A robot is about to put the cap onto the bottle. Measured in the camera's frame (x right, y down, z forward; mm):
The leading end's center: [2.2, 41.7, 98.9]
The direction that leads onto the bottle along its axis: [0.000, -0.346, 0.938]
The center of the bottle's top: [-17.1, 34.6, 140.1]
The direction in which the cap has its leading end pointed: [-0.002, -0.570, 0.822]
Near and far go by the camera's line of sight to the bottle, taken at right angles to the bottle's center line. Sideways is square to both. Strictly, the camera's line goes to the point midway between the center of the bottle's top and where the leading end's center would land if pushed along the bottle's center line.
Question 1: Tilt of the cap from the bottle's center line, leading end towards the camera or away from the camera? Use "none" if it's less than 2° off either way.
Towards

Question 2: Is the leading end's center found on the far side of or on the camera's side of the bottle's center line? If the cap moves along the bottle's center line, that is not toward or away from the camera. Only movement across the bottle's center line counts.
Camera's side

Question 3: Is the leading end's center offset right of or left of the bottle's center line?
Right

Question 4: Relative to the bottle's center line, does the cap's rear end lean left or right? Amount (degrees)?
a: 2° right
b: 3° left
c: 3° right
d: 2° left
a
